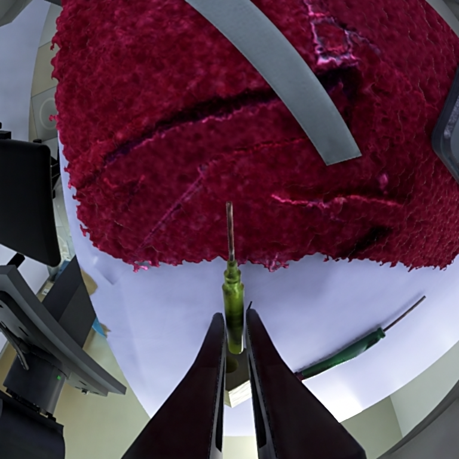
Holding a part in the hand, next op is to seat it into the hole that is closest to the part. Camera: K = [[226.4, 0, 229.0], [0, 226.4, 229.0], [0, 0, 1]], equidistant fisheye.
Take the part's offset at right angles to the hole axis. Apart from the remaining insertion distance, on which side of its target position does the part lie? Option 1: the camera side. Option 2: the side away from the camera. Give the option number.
2

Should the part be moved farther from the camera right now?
No

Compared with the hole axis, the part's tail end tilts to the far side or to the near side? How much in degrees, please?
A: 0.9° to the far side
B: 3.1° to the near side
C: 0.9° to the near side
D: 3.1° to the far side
D

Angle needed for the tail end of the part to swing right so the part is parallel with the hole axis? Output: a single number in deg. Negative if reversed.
-0.6
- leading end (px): (236, 348)
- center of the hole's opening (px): (227, 364)
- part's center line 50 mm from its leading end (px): (232, 281)
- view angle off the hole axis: 24.4°
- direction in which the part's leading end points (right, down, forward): [0.05, 0.88, 0.48]
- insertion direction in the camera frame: [0.05, 0.85, 0.52]
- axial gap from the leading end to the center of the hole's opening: 13 mm
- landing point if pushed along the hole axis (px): (236, 358)
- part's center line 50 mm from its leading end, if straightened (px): (232, 285)
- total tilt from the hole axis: 3.1°
